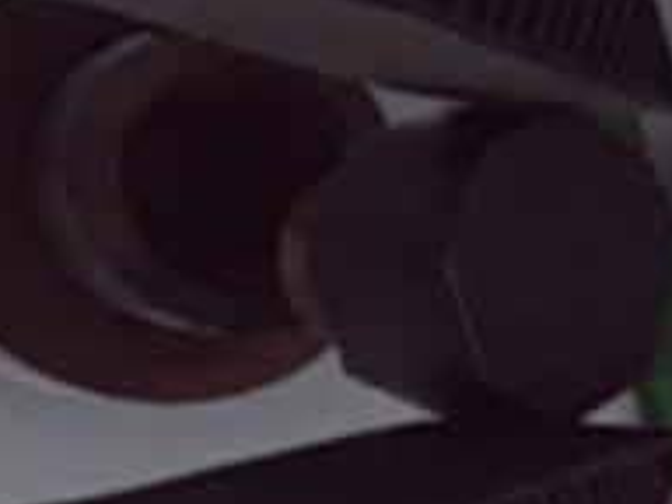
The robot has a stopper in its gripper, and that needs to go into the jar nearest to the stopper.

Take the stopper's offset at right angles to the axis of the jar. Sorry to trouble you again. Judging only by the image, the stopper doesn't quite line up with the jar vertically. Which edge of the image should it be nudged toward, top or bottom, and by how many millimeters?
Top, 9.1 mm
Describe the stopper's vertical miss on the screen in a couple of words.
Too far down
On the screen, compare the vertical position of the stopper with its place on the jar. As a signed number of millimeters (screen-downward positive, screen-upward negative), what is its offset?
+9.1 mm
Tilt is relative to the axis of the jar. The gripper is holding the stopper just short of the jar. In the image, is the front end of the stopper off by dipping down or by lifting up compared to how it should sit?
up
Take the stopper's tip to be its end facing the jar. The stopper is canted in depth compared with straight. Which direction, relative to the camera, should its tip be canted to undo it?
Away from the camera
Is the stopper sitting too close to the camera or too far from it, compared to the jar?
Too far
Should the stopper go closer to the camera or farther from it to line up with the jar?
Closer
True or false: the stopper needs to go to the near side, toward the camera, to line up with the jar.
True
